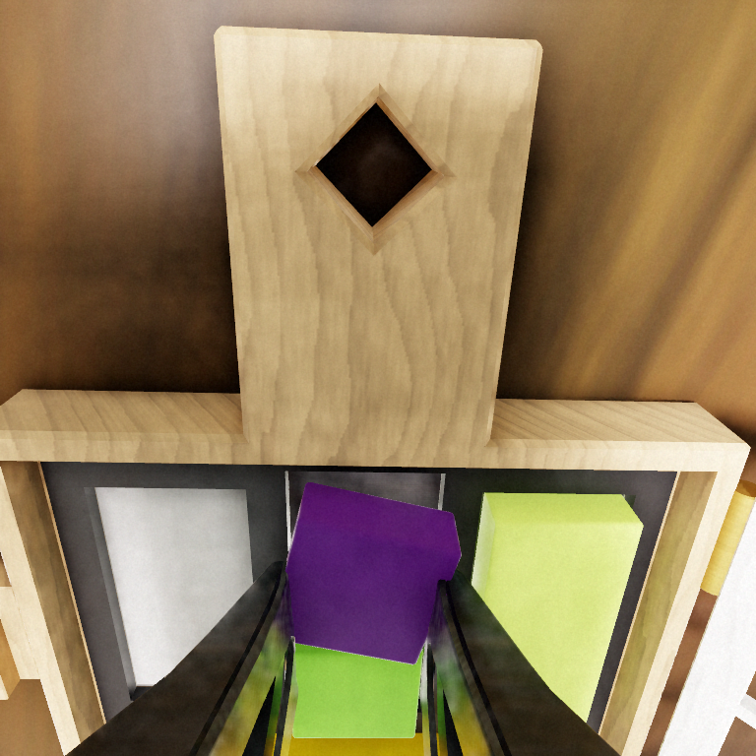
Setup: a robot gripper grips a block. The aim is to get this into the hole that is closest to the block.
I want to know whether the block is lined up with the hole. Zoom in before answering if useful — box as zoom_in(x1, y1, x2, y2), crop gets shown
zoom_in(200, 370, 530, 700)
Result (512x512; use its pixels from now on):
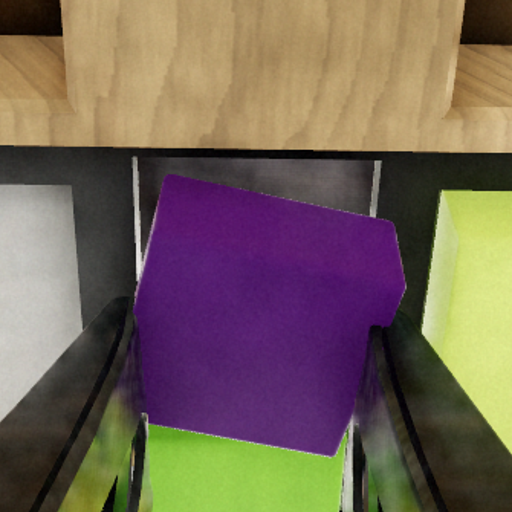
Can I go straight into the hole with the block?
No. Roll the block 13 degrees counterclockwise, as seen from its back end. Then slide it straight in.
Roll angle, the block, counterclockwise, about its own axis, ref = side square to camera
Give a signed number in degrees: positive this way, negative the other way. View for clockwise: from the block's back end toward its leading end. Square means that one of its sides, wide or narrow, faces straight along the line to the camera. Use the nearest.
-12
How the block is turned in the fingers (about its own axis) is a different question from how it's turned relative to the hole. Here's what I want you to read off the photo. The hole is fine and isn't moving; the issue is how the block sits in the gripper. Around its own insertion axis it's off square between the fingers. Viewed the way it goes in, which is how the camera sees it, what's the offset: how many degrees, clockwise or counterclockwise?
12 degrees clockwise
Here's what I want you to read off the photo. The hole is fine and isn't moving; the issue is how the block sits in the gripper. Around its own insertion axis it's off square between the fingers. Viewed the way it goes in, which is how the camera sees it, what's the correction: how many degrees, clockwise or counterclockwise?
12 degrees counterclockwise
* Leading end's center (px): [253, 284]
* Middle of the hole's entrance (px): [254, 257]
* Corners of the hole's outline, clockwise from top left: [130, 155], [382, 159], [363, 347], [139, 346]
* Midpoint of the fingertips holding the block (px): [248, 352]
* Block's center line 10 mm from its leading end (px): [251, 348]
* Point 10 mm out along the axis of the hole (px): [254, 315]
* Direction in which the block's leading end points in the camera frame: [0.00, -0.42, 0.91]
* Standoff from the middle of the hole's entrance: 5 mm
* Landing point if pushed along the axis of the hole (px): [253, 257]
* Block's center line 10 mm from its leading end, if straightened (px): [253, 347]
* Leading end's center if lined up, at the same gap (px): [254, 284]
